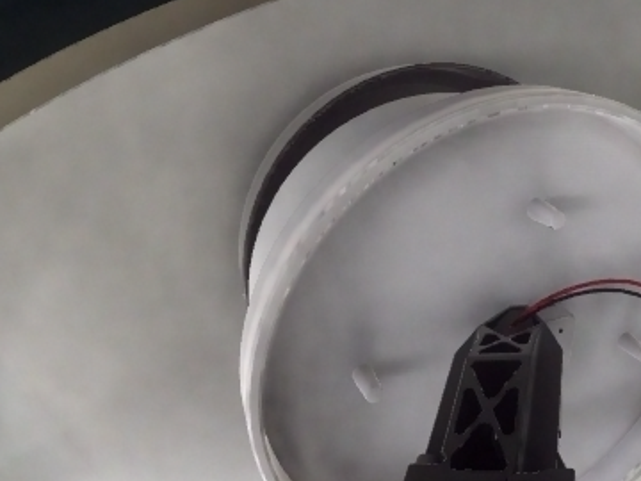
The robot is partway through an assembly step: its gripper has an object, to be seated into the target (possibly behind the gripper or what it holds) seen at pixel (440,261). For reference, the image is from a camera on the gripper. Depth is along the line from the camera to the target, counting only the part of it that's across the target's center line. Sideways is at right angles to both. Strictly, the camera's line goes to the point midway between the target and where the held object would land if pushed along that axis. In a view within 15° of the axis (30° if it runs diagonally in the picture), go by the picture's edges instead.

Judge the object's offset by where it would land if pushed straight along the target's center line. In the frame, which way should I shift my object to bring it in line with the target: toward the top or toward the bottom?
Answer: top
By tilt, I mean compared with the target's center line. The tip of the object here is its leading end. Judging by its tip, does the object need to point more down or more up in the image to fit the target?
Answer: down
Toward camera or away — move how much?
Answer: 9.1 mm away from the camera.
